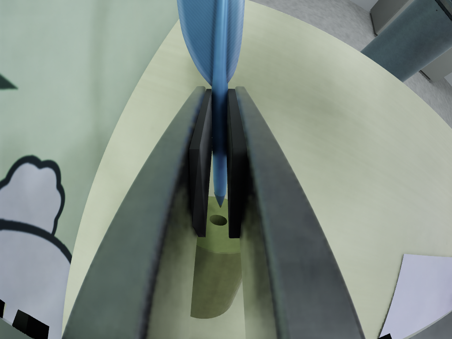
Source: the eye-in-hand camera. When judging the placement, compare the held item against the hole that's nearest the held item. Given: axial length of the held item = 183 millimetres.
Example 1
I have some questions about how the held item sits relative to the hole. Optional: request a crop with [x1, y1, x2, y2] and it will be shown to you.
[190, 160, 290, 260]
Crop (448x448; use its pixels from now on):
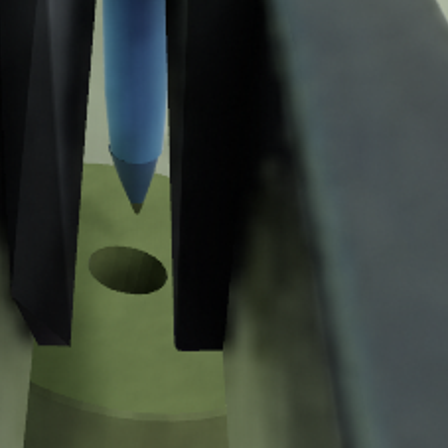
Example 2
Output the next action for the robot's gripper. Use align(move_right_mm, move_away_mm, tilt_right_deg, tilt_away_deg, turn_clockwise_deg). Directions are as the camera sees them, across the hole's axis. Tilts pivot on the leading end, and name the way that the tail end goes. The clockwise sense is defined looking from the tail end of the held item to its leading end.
align(0.5, -4.9, 12, 6, 0)
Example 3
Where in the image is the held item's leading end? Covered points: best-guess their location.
(137, 213)
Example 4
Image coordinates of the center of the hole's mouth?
(127, 269)
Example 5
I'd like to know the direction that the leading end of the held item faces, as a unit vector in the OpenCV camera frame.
[0.01, 0.88, 0.47]
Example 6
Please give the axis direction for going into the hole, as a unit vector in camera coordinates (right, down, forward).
[-0.21, 0.90, 0.39]
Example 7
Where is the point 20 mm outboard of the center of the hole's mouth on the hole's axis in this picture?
(164, 116)
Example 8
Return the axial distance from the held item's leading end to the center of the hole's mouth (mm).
5 mm
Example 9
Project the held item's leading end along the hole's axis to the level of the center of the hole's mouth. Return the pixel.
(129, 244)
